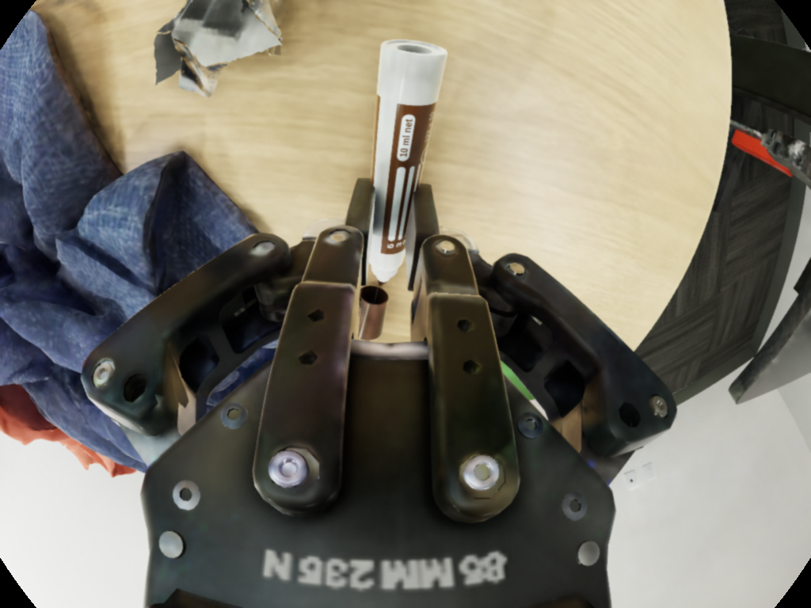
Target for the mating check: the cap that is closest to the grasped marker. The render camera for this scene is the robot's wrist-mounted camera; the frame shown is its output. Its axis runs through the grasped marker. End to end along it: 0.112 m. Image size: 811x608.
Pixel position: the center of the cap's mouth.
(373, 294)

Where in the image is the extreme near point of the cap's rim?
(371, 303)

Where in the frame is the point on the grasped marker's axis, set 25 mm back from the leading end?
(387, 251)

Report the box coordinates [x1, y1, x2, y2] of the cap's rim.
[359, 286, 387, 304]

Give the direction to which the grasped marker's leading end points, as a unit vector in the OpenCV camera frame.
[-0.12, 0.53, 0.84]

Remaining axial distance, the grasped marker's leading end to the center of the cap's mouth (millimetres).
5 mm

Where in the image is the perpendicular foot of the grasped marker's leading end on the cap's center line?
(375, 287)

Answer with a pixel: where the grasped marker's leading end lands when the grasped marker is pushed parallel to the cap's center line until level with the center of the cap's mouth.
(381, 291)

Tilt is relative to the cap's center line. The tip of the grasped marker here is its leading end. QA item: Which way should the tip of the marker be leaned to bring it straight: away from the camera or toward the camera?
The tip should be leaned 18° toward the camera.

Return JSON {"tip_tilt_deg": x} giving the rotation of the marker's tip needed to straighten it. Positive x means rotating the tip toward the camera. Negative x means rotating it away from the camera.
{"tip_tilt_deg": 18}

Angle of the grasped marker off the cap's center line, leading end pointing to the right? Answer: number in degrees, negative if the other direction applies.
5

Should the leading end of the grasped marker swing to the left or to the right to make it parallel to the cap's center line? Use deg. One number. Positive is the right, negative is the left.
-5

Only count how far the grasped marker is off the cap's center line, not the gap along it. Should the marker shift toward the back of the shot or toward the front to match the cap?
Toward the front

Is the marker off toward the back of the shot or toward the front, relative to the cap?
Toward the back

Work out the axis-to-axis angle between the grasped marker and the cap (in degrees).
19
